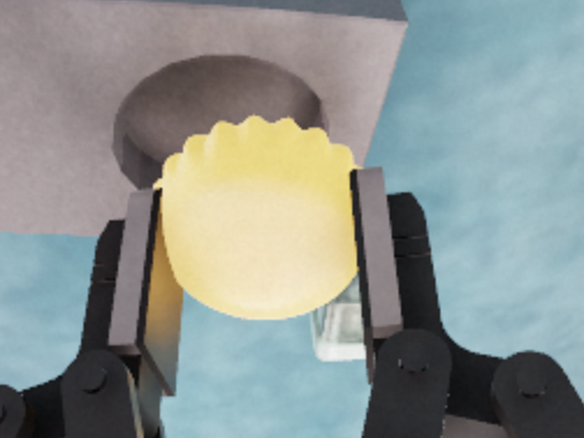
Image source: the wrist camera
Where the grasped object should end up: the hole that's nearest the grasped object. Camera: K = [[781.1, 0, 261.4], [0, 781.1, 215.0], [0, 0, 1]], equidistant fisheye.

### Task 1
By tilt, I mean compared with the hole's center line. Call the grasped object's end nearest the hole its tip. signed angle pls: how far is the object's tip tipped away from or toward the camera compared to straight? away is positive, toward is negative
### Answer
+9.2°
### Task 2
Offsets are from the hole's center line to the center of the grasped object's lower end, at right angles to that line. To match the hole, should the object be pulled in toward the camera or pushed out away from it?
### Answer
Pulled in
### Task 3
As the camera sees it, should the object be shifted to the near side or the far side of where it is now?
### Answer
the near side
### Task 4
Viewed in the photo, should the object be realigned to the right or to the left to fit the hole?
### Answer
Left
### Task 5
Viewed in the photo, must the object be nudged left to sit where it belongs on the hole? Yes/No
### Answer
Yes
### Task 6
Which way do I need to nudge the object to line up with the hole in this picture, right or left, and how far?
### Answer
Left, 8.6 mm
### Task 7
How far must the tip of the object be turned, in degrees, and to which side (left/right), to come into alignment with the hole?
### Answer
5.5 degrees, left
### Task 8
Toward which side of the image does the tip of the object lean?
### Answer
Right
